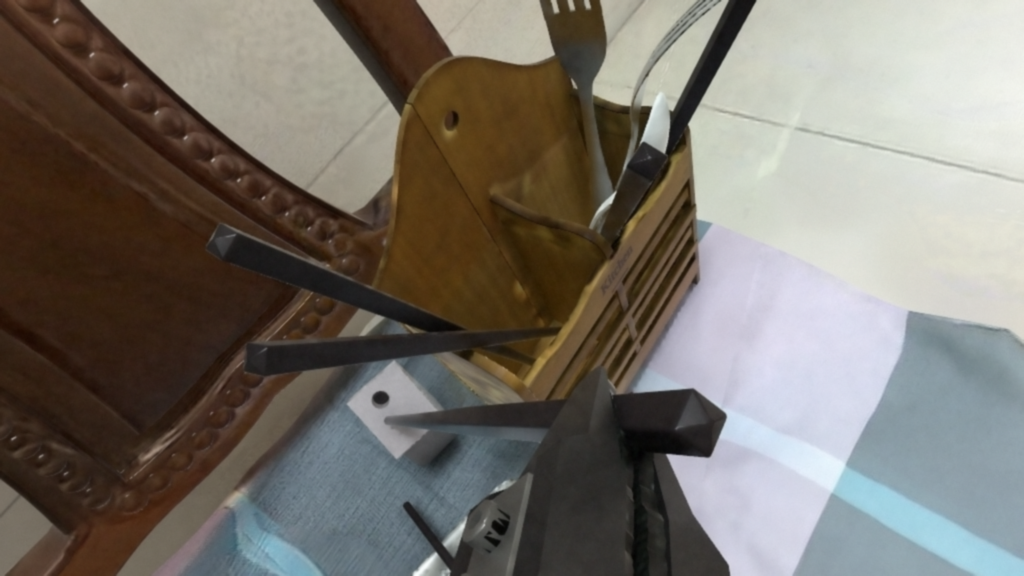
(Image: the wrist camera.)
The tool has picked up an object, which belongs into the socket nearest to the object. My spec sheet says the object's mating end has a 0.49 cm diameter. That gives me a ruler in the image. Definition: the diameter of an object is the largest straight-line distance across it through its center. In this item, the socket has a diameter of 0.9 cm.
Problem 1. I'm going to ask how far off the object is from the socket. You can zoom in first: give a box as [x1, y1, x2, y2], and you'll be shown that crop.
[330, 380, 430, 480]
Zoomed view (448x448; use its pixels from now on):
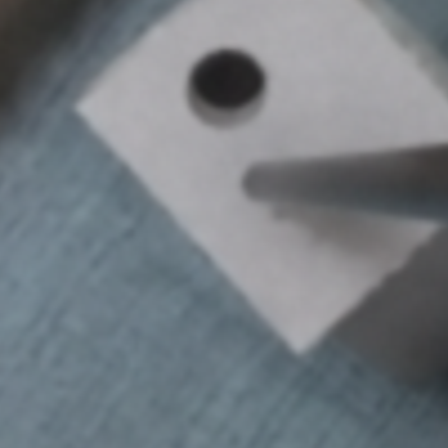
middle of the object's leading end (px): (260, 181)
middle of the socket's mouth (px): (226, 89)
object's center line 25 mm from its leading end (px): (301, 182)
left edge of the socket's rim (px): (185, 90)
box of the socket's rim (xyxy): [186, 49, 266, 129]
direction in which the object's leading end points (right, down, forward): [-0.37, 0.21, 0.91]
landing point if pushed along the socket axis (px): (260, 177)
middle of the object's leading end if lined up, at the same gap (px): (226, 92)
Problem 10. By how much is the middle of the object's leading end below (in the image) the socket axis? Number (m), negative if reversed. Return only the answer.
+0.0102
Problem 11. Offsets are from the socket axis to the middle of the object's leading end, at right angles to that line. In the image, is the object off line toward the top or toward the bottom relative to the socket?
Toward the bottom
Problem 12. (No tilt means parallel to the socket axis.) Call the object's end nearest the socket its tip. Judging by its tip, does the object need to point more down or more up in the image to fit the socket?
up
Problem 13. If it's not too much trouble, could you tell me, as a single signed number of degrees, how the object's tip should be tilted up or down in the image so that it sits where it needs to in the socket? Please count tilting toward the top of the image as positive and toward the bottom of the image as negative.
+7°
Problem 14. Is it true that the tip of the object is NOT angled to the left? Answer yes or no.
no
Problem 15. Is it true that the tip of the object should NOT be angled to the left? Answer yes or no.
yes
